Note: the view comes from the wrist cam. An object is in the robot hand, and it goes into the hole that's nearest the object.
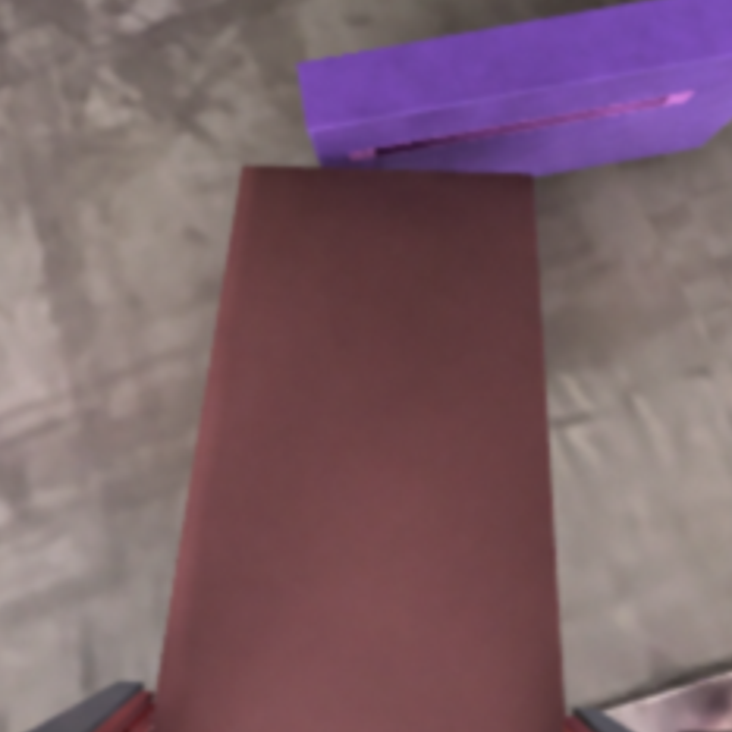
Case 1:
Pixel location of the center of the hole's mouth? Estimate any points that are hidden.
[520, 126]
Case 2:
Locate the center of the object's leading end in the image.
[387, 168]
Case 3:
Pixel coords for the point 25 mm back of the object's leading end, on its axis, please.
[382, 266]
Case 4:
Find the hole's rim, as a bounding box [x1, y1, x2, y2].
[373, 95, 670, 156]
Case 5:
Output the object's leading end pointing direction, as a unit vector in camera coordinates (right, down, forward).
[0.06, -0.84, 0.53]
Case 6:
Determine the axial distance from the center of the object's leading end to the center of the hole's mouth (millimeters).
6.7
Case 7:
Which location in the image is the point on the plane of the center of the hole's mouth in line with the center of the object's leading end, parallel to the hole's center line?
[382, 141]
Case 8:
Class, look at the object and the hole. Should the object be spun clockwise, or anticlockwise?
anticlockwise
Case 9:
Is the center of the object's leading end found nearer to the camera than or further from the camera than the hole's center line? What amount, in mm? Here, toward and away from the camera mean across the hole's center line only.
Hard to tell from this view: probably between 17.0 mm nearer and 6.0 mm nearer. I'd look again from closer, or from another side.
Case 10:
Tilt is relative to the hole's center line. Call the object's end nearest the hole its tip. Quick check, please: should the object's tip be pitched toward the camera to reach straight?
Yes
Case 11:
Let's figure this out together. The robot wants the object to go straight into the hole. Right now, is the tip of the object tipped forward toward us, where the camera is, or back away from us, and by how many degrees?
Back away from us, 17 degrees.
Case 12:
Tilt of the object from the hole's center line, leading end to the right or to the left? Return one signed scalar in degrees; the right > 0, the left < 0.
+10
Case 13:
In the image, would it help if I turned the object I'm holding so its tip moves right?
No
